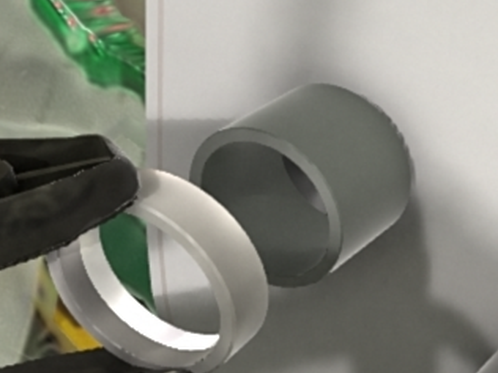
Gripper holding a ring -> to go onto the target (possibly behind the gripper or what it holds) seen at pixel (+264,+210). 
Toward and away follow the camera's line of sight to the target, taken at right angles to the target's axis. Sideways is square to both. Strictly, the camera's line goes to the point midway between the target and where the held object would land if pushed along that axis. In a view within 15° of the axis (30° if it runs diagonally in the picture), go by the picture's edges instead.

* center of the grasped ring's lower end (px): (177, 260)
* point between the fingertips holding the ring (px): (166, 272)
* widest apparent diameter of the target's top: 183 px
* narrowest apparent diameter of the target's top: 128 px
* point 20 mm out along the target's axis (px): (182, 264)
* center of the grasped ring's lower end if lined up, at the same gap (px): (127, 301)
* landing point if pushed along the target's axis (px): (312, 172)

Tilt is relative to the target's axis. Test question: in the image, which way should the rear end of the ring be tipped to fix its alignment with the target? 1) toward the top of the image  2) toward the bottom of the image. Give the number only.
1

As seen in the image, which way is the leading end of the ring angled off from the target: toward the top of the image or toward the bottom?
top

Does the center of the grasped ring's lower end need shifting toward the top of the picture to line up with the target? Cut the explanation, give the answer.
no

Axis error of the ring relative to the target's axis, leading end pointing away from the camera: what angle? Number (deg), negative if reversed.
-2

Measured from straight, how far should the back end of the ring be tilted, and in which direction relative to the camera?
2°, toward the camera

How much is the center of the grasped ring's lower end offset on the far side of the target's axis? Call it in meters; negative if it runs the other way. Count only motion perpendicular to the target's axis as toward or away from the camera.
-0.0120
